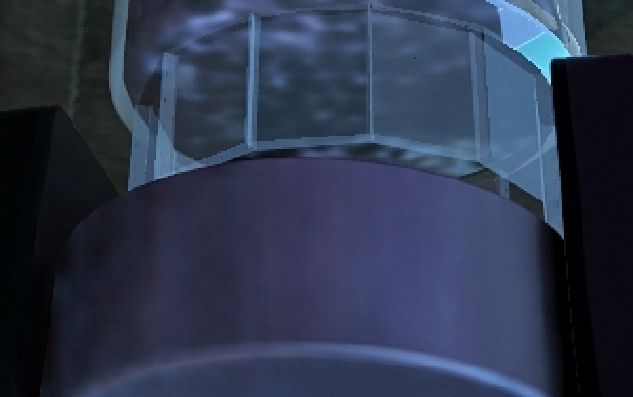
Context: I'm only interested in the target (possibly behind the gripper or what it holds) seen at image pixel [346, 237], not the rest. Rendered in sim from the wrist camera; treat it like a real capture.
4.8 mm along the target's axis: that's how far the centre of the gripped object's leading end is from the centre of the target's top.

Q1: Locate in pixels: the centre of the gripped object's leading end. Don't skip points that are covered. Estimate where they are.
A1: (318, 290)

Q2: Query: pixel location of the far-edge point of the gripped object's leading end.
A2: (319, 395)

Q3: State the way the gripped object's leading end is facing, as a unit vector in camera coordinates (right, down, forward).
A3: [0.04, -0.78, 0.62]

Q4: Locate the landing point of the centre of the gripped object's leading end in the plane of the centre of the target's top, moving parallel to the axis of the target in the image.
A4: (319, 235)

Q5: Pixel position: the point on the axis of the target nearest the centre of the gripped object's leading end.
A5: (346, 292)

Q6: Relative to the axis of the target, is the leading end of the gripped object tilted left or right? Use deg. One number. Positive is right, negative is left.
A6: 1

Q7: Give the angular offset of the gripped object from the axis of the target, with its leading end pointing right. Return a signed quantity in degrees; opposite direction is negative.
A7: 1

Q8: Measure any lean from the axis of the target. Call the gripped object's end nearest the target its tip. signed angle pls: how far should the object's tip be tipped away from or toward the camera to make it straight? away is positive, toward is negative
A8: -4°

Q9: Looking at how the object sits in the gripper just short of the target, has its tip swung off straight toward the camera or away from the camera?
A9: Its tip has swung 4° away from the camera.

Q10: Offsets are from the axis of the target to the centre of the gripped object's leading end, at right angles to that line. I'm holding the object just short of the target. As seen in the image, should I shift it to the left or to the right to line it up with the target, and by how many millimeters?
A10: To the right, 2.3 mm
